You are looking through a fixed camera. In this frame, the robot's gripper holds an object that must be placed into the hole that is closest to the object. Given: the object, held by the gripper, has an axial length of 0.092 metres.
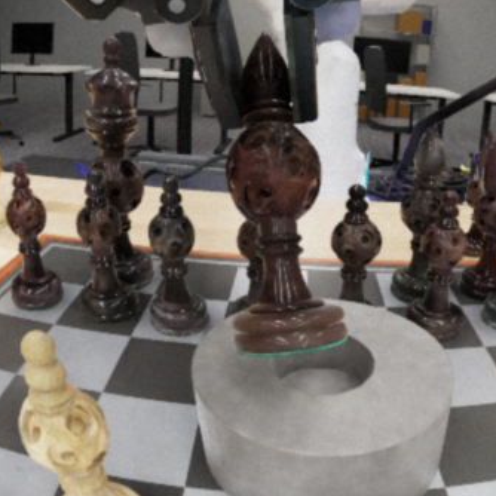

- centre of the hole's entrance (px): (323, 360)
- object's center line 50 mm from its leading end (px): (271, 162)
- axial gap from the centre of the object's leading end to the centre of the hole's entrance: 0.0144 m
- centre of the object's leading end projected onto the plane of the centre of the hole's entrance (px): (292, 388)
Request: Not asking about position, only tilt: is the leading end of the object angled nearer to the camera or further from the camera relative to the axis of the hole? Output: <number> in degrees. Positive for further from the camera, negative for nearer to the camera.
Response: -28
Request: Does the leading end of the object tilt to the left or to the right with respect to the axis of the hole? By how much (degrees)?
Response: right, 9°
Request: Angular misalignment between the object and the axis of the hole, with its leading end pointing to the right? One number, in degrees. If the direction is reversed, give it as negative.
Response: 9
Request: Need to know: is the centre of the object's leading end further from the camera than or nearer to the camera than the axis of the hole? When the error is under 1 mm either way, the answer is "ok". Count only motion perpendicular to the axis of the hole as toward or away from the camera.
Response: nearer
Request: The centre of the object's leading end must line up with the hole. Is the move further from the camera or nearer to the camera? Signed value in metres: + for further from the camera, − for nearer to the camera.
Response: 0.0143
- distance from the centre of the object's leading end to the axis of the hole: 0.0168 m
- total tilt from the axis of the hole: 29°
